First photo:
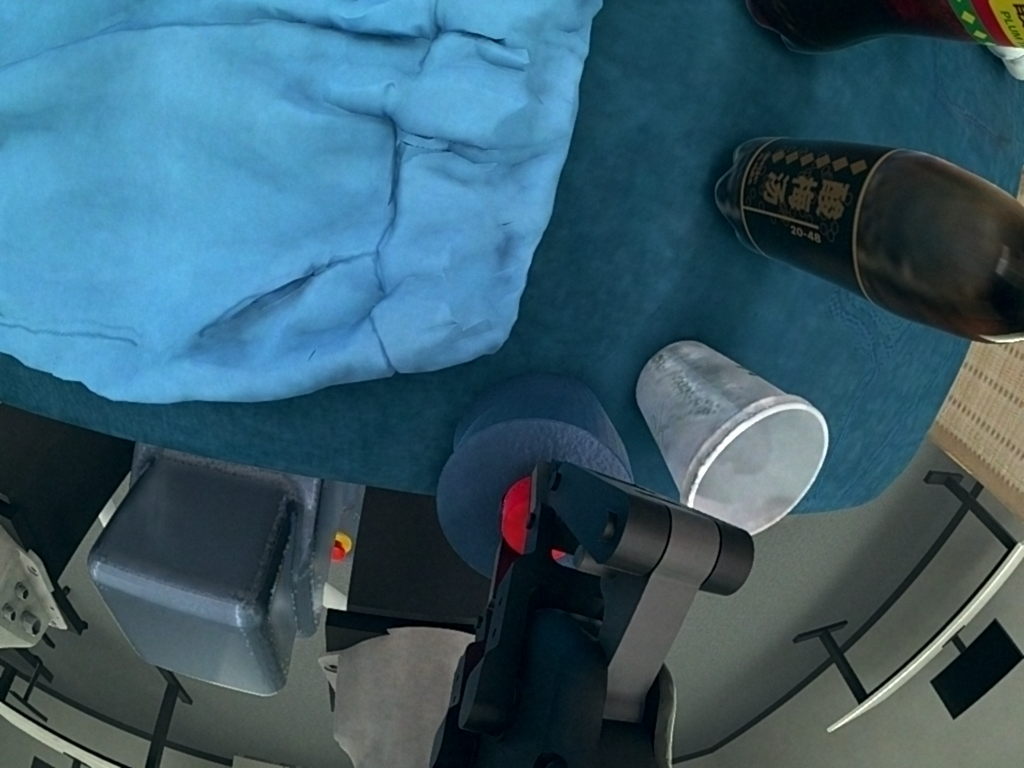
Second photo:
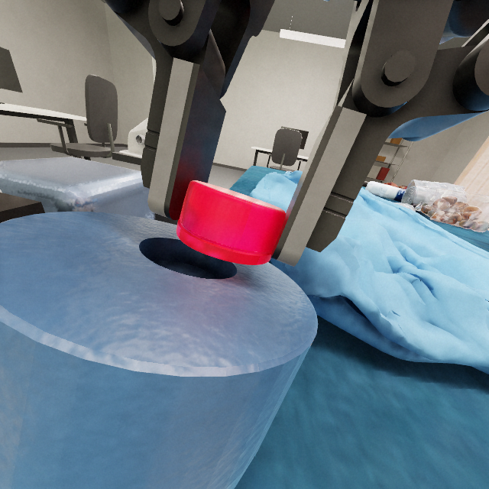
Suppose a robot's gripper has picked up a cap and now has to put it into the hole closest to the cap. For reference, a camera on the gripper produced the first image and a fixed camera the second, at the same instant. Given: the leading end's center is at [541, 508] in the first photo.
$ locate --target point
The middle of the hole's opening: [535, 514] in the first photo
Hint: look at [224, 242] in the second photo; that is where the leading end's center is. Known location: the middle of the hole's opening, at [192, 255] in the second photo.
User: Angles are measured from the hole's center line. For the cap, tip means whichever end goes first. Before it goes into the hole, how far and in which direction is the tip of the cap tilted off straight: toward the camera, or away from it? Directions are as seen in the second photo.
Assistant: 5° away from the camera
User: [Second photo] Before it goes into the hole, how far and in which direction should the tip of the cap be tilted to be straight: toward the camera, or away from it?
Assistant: 5° toward the camera
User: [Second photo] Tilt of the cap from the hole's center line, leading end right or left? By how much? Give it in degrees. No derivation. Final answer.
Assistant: Right, 2°
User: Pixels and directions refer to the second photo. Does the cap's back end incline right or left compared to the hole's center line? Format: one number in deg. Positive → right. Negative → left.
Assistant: -2
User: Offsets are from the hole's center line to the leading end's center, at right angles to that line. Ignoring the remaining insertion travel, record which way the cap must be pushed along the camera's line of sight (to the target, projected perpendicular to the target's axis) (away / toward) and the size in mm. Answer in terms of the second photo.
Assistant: Away, 2 mm
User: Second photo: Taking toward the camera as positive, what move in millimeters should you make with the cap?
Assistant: -2 mm
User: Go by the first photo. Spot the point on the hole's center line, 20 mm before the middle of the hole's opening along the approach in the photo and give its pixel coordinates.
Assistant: [530, 541]
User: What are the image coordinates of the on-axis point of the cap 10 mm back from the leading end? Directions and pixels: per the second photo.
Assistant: [234, 213]
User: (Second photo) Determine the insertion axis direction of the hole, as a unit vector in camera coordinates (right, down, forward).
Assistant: [-0.35, 0.92, 0.19]
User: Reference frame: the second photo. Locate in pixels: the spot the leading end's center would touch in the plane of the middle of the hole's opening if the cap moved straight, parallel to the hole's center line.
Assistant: [216, 265]
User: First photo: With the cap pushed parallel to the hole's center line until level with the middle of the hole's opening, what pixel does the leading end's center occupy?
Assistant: [543, 497]
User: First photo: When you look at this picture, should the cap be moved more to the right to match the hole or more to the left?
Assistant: left
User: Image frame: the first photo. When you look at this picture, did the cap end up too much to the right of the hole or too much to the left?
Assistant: right
